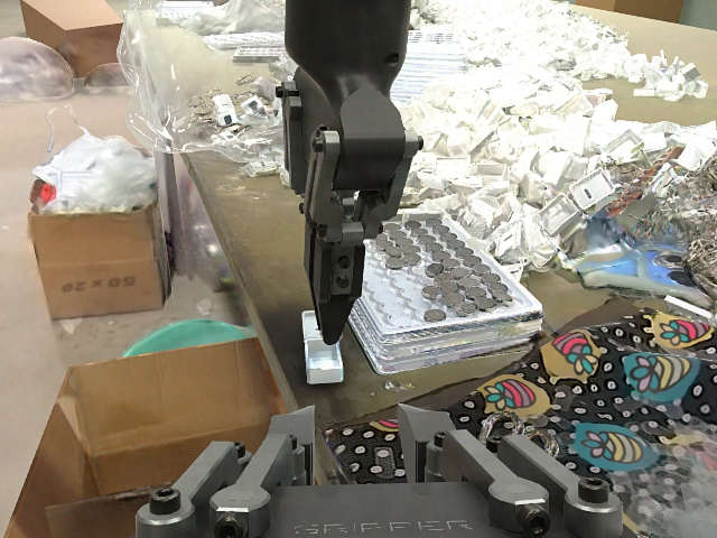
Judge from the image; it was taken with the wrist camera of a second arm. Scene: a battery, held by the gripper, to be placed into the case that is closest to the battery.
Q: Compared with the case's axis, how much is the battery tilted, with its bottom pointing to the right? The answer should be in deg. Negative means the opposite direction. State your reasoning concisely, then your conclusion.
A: Bottom at (330, 337)
10 mm back along its center line: (331, 320)
If it were straight, that would be at (330, 320)
The difference has a component of 1.2 px to the right
At about 2.01 px/mm, that's 1.2 / 2.01 = 0.6 mm
Its top leans asin(0.6 / 10) = 3° that way, so its bottom points to the left
Answer: -3
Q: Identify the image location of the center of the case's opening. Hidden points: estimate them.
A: (323, 353)
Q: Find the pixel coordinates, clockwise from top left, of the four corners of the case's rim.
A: (306, 340), (336, 338), (340, 366), (309, 368)
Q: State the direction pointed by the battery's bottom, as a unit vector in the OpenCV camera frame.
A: [-0.08, 0.88, 0.47]
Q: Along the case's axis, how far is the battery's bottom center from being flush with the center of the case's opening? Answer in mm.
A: 9.6 mm
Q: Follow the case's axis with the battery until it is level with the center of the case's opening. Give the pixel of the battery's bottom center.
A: (330, 352)
